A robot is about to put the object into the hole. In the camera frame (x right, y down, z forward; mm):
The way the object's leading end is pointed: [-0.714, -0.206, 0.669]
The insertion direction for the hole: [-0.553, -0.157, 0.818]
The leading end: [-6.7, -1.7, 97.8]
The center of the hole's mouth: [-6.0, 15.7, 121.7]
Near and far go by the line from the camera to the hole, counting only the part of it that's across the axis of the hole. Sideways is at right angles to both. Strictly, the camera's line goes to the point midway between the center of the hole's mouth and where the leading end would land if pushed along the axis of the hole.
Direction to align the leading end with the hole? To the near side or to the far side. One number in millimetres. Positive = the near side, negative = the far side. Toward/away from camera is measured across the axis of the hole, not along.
-20.3

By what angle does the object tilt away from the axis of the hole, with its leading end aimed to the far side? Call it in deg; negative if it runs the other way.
-13

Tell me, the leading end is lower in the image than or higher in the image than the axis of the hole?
higher
